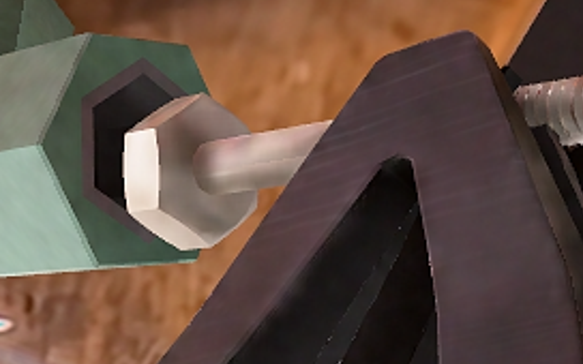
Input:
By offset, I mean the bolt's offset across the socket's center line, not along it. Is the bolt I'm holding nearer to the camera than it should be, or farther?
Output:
It's nearer than it should be.
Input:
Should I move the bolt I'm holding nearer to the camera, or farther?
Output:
I should move it farther.
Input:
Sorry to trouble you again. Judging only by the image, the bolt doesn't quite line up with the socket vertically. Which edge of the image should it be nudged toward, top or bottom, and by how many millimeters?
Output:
Top, 3 mm
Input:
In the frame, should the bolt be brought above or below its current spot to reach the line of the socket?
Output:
Above
